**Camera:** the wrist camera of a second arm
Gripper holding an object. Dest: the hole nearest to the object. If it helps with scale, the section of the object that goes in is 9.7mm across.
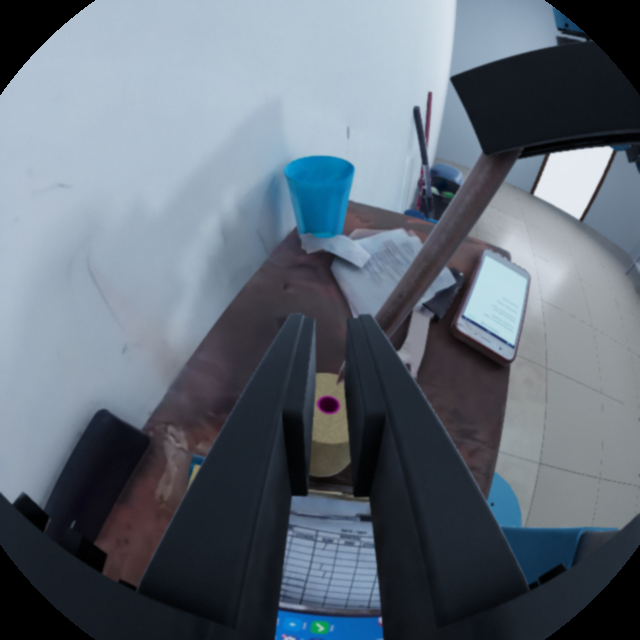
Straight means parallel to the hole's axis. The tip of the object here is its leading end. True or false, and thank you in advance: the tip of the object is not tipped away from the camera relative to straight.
False

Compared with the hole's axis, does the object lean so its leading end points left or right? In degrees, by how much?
Left, 15.6°

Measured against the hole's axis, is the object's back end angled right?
Yes
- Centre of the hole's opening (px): [328, 404]
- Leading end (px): [336, 384]
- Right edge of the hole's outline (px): [338, 407]
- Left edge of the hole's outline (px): [319, 402]
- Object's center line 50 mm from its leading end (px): [389, 316]
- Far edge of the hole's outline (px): [330, 397]
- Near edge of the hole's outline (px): [326, 412]
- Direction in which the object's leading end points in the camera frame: [-0.35, 0.66, 0.66]
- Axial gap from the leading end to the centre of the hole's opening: 16.7 mm
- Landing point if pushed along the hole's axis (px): [331, 404]
